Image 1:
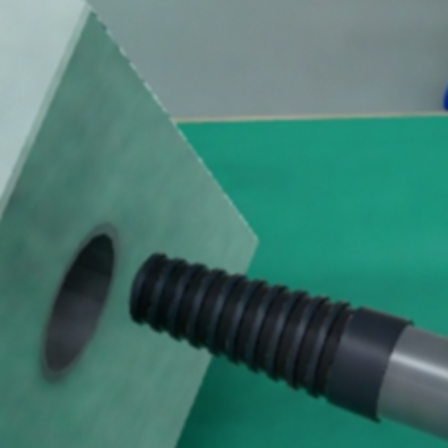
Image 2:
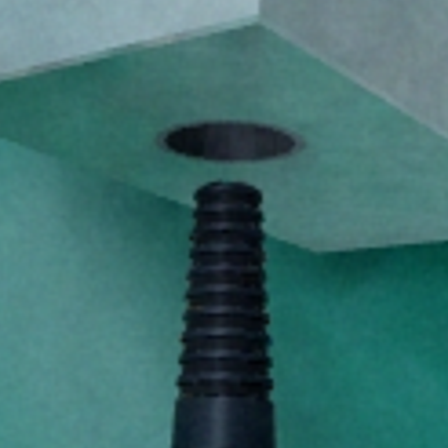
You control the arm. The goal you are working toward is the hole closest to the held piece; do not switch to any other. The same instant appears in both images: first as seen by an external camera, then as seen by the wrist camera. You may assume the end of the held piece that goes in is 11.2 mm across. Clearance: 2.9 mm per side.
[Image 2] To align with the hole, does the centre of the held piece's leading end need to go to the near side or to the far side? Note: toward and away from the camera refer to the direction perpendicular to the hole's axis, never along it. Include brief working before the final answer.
Image 2: leading end at (228, 187), hole at (229, 142)
Image 1: leading end at (140, 285), hole at (80, 302)
Let g be the gap along the axis, d the offset away from image 2's camera, and s the offset to the right in image 2
s ≈ -0.1 mm
In image 2 it looks 5.4 mm out along the axis: 0.96 g + 0.28 d = 5.4
In image 1 it looks -4.2 mm across the axis (down is positive): 0.63 d - 0.78 s = -4.2
Solving: g = 7.6 mm, d = -6.8 mm
Final answer: Far side
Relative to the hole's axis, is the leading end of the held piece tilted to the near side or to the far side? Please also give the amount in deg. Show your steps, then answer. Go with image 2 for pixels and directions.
If it were straight, the held piece would be seen about 76° from end-on
It's seen about 73° from end-on
Its tail end leans 76 - 73 = 3° to the near side, so its leading end points to the far side
Final answer: Far side, 3°
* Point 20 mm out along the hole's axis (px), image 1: (235, 361)
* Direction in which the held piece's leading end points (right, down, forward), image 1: [-0.92, -0.30, 0.26]
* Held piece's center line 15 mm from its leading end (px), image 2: (226, 310)
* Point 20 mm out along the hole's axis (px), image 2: (226, 297)
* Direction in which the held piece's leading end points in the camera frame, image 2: [0.04, -0.90, 0.43]
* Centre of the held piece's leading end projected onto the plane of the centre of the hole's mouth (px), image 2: (229, 127)
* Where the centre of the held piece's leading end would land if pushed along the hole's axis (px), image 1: (80, 262)
